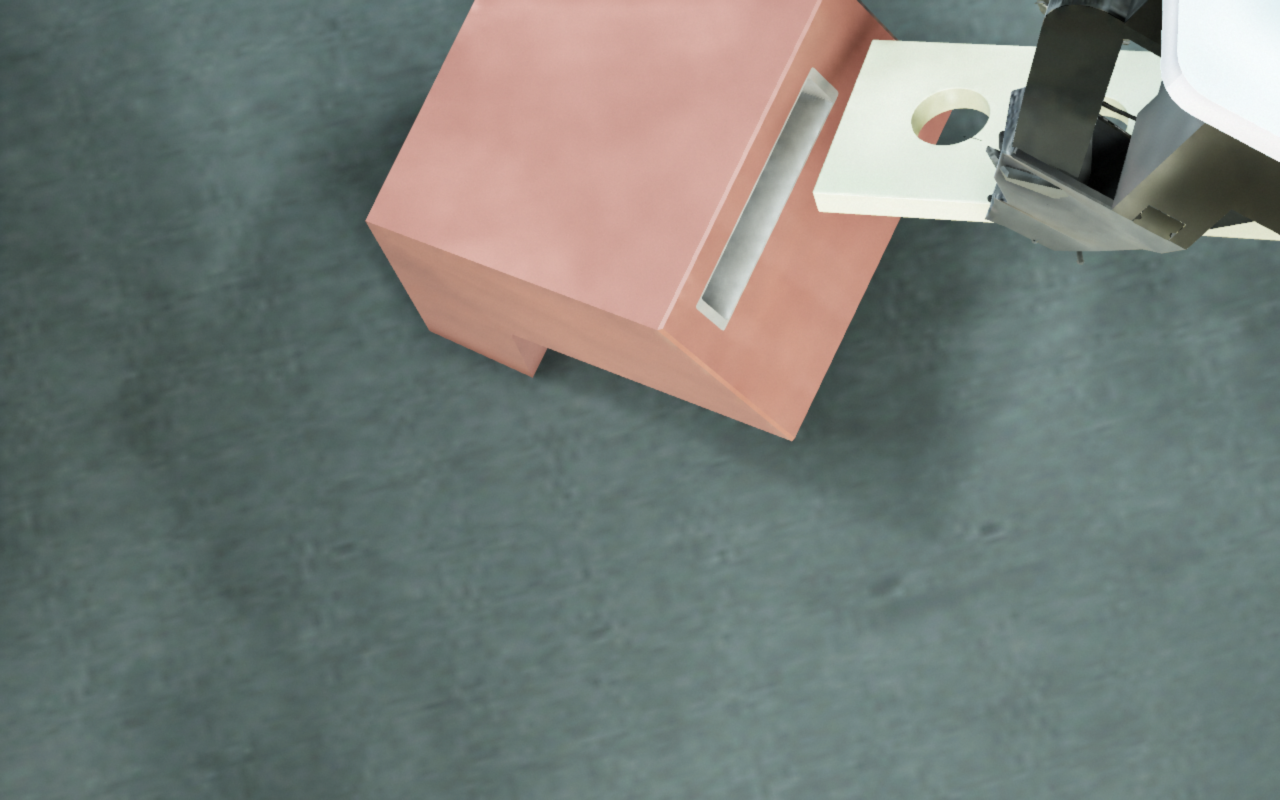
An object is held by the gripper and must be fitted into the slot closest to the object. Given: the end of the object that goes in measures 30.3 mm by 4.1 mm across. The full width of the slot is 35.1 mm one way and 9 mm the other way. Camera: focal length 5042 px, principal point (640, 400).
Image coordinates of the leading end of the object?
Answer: (845, 124)
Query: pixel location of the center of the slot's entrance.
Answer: (767, 199)
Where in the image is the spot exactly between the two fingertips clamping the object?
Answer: (1051, 125)
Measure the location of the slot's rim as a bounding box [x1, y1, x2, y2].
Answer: [701, 76, 833, 321]
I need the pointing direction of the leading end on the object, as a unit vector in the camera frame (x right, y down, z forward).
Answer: [-0.92, -0.07, 0.38]
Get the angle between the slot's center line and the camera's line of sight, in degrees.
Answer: 59°
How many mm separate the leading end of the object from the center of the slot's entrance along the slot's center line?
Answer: 8 mm
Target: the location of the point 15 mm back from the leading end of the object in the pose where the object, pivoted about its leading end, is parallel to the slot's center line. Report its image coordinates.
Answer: (933, 154)
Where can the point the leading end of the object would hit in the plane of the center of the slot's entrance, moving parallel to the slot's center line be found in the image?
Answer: (795, 107)
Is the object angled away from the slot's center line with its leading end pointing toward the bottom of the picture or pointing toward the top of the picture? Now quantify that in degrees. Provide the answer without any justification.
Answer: Down, 15°
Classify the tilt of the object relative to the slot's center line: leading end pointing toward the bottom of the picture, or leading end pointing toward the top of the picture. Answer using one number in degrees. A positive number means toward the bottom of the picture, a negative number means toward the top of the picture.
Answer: +15
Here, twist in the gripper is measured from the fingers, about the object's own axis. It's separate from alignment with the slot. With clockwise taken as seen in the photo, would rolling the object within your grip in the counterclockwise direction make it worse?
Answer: No
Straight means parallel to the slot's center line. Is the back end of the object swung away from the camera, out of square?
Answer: Yes
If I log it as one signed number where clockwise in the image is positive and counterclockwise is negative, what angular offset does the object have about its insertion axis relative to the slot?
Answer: 23°
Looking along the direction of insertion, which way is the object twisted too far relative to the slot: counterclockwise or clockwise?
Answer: clockwise
